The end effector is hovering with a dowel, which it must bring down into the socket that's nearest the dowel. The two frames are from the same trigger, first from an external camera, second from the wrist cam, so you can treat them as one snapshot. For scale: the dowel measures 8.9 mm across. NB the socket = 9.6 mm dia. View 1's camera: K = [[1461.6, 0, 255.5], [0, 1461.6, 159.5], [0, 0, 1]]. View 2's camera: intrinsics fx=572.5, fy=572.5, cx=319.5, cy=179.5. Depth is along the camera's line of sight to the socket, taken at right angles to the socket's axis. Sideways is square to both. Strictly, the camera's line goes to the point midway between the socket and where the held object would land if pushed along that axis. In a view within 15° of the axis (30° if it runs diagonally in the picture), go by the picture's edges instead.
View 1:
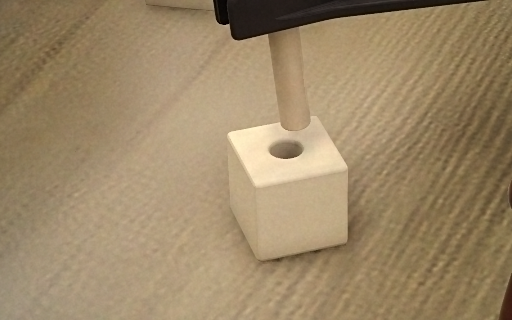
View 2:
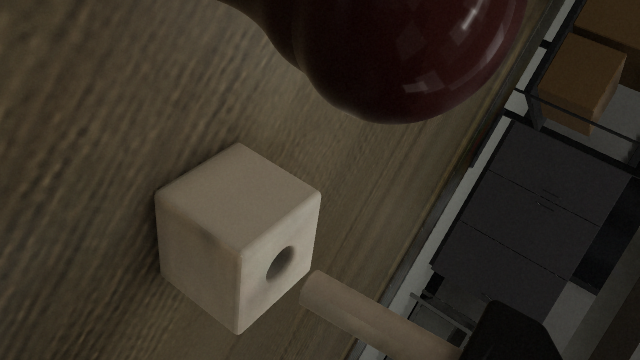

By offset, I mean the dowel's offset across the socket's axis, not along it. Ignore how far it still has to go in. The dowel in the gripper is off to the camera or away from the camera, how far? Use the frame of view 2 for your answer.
To the camera, 3 mm.
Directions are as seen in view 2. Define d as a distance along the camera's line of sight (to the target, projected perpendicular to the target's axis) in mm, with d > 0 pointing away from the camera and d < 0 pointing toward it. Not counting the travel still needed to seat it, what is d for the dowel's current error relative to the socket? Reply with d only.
-3
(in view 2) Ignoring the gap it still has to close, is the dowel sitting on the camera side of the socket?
Yes
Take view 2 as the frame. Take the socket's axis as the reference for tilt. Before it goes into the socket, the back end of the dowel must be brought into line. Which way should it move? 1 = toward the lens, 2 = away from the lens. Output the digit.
1
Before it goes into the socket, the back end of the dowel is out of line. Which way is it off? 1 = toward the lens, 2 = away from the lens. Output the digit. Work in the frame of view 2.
2
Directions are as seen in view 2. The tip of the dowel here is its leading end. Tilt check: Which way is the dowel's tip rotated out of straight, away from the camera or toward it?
The tip is rotated 3° toward the camera.
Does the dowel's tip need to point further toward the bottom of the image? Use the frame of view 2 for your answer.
No
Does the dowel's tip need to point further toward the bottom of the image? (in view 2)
No
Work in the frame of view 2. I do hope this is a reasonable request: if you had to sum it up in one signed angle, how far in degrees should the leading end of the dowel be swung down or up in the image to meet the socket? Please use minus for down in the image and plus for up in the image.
+5°
